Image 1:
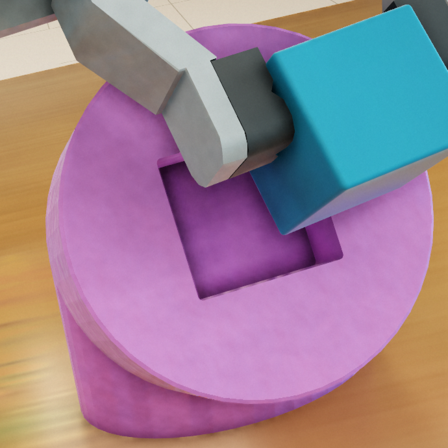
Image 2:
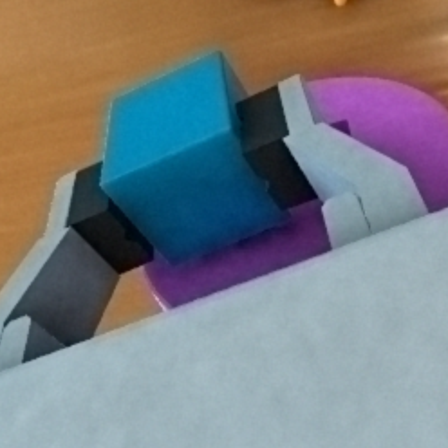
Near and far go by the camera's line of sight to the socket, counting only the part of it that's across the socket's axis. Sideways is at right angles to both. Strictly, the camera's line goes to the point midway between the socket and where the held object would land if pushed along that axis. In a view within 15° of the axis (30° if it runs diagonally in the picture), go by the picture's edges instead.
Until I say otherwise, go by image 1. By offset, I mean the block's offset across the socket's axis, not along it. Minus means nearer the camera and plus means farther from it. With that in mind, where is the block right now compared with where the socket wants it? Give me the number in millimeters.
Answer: +15.0 mm
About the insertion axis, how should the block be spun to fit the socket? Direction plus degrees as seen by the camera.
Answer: CW 6°
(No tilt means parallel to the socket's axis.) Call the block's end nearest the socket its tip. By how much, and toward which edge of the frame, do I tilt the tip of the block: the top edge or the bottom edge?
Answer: 8° toward the top edge
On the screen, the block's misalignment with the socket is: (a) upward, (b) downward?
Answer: (a) upward
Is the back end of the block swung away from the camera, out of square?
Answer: Yes
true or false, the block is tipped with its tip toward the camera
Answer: true
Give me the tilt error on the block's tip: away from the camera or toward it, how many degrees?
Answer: Toward the camera, 5°
